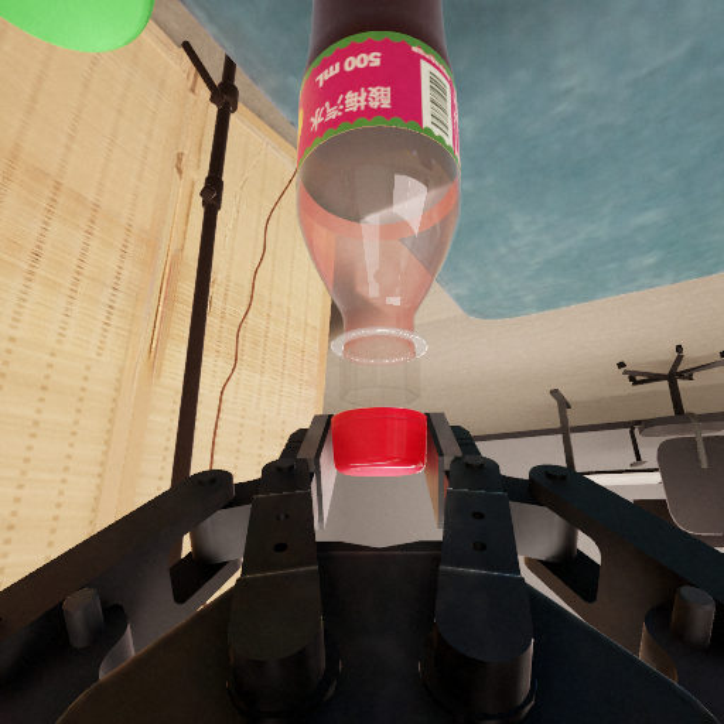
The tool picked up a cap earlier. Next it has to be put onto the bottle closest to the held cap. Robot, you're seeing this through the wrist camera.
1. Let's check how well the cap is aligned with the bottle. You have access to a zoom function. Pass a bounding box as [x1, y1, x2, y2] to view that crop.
[280, 340, 450, 510]
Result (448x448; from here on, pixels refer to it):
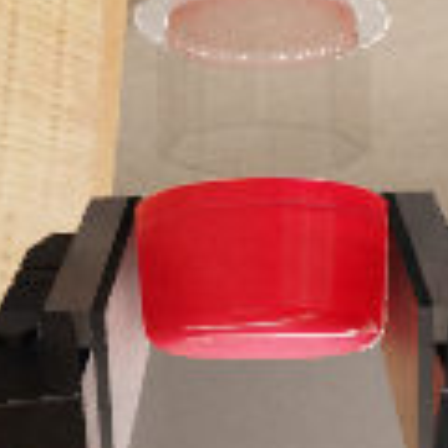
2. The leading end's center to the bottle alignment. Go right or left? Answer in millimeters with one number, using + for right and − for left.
0
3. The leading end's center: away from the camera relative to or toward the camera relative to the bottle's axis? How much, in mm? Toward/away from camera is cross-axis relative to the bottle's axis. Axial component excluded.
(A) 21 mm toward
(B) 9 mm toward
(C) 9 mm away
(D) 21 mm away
C
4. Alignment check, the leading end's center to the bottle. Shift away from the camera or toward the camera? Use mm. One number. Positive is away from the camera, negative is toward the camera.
-9
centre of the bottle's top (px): [263, 152]
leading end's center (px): [261, 206]
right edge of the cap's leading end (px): [386, 204]
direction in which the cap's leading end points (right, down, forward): [-0.01, -0.94, 0.35]
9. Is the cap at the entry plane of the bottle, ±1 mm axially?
no
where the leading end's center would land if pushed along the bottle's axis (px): [260, 170]
